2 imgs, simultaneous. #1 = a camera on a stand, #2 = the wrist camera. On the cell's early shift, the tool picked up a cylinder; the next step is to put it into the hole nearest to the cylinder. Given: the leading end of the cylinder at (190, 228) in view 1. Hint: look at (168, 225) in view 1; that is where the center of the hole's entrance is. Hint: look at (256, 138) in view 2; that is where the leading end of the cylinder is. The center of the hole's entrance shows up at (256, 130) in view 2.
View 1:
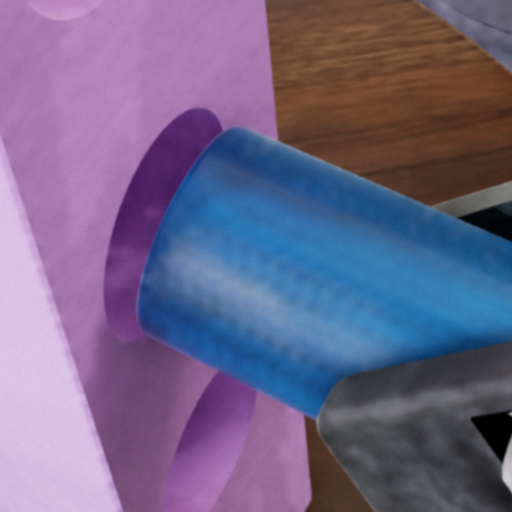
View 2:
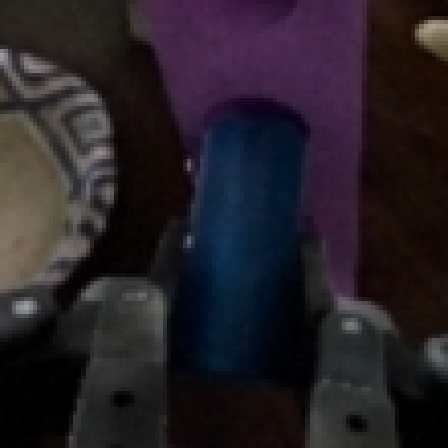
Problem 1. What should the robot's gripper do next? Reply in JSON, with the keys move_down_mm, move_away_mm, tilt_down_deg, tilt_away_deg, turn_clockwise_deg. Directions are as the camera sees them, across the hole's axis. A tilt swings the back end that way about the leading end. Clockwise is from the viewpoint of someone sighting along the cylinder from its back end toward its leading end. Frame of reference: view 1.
{"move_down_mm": 0.6, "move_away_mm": 0.0, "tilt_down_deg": -5, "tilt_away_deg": -7, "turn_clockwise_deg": 0}
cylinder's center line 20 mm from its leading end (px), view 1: (334, 295)
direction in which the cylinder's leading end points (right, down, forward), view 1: [-0.86, -0.40, 0.32]
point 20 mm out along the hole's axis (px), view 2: (247, 192)
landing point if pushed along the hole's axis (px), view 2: (257, 129)
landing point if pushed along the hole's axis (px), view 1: (170, 221)
